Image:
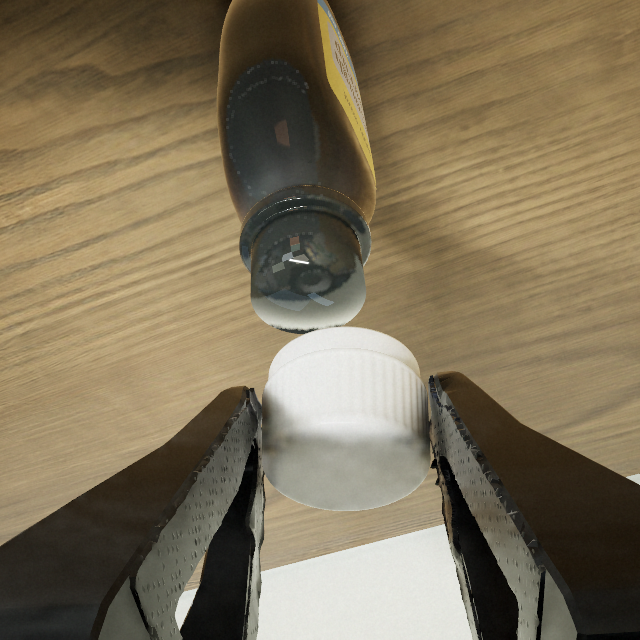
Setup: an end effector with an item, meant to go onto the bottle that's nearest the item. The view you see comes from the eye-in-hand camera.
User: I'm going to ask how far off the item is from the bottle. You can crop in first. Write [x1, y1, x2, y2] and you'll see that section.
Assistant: [220, 200, 600, 580]
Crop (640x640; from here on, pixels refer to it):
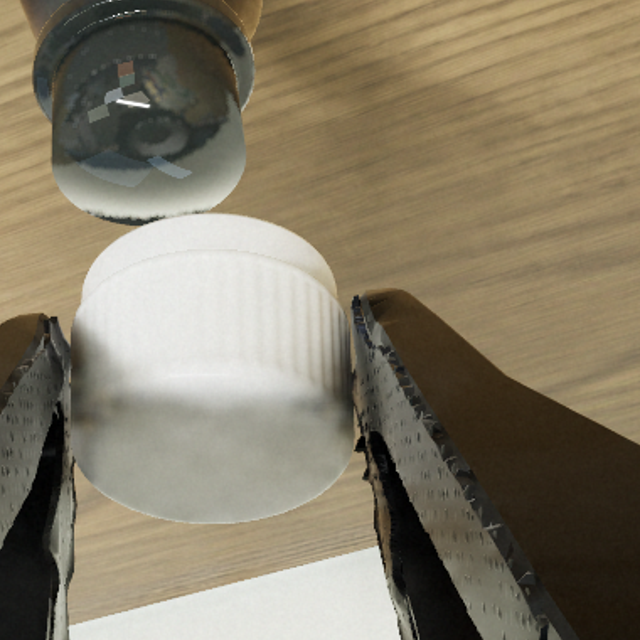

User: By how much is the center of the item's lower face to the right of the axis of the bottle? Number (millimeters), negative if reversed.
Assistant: 6

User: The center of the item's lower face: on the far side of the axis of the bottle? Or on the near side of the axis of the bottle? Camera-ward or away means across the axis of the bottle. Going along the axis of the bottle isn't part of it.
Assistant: far side

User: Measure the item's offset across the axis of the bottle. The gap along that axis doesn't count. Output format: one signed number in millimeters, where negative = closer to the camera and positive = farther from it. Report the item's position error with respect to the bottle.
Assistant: 3
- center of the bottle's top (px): (149, 162)
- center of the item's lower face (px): (209, 297)
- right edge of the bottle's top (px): (247, 154)
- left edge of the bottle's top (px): (51, 170)
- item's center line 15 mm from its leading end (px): (211, 407)
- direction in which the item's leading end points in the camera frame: [0.01, -0.72, 0.69]
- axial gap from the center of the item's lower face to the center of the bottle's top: 20 mm
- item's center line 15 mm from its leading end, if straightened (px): (219, 408)
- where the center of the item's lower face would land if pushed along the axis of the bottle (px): (196, 173)
